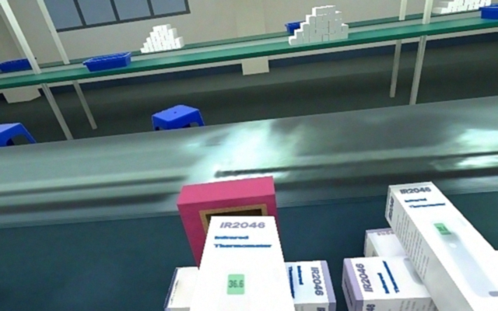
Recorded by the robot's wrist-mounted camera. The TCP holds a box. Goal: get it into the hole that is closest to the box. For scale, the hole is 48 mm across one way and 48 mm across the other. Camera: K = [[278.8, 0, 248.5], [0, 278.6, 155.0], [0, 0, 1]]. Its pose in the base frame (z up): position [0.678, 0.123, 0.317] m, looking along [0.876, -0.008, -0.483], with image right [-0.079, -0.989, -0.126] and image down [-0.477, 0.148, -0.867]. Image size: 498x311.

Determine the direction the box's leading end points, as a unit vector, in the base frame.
[0.97, -0.03, -0.24]
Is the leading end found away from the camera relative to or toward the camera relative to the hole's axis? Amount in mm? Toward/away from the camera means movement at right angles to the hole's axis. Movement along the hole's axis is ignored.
Toward, 14 mm
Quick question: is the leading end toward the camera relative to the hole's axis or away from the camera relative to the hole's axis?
Toward
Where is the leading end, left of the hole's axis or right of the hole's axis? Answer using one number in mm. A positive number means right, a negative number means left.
5
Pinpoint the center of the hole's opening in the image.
(237, 232)
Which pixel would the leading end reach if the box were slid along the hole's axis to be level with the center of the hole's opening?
(243, 220)
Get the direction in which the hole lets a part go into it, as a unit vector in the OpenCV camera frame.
[0.00, -0.49, 0.87]
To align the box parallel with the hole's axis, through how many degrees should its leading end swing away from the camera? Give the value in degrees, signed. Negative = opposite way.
-14.0
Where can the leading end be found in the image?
(242, 243)
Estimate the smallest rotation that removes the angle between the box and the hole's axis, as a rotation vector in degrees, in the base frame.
[-1, -14, -3]
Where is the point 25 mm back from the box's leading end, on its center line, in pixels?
(242, 263)
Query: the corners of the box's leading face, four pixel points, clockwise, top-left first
(211, 215), (273, 215), (271, 268), (213, 269)
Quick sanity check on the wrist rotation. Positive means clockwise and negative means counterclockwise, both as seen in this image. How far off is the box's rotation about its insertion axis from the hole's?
8.5°
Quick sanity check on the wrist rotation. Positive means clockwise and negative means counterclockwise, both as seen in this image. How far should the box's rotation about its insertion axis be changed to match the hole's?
-8.5°
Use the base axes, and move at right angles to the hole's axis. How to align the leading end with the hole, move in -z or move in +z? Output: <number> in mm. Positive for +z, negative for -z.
-13
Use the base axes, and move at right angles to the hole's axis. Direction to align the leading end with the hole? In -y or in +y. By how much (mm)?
+y, 7 mm
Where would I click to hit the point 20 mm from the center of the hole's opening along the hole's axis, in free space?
(236, 249)
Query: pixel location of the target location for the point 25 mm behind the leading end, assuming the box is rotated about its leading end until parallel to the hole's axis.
(241, 270)
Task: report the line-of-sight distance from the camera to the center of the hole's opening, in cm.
25.6 cm
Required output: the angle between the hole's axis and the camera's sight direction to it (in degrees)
44.6°
